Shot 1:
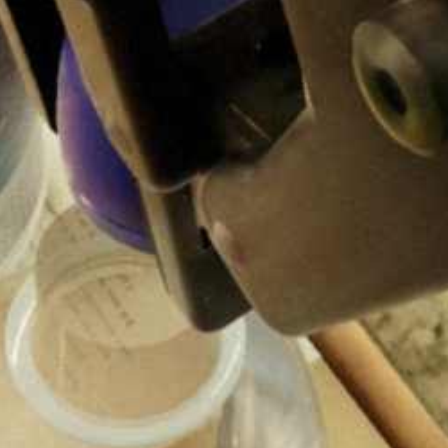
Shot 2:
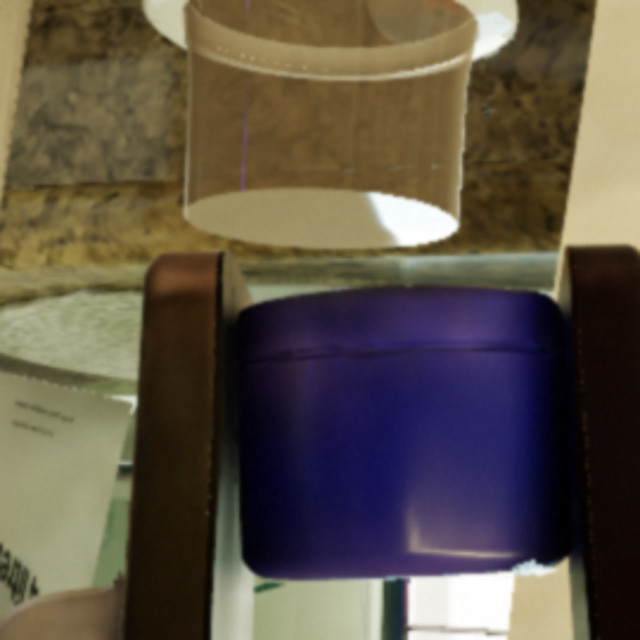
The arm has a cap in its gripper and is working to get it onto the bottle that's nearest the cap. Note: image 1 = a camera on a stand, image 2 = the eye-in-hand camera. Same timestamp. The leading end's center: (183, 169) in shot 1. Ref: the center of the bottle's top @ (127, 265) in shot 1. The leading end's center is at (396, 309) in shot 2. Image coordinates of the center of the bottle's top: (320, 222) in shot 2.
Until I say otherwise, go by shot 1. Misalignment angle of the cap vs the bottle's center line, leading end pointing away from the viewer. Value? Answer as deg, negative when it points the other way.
-4
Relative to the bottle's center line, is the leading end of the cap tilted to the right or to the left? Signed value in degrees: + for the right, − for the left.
1
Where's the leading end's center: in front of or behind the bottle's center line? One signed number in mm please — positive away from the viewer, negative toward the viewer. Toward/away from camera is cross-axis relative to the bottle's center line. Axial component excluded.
11.5
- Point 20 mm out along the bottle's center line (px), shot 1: (127, 171)
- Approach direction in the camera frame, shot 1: [-0.09, 0.49, 0.87]
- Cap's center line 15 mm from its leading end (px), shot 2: (404, 486)
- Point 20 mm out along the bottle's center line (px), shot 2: (308, 474)
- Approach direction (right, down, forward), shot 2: [0.03, -0.92, 0.39]
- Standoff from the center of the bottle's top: 5.1 mm
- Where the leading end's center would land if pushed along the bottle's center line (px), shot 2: (397, 252)
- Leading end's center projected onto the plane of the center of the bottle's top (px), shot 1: (181, 192)
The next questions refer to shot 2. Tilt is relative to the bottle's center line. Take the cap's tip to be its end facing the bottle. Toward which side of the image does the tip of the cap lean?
Left
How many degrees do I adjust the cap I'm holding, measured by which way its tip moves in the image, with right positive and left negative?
4°
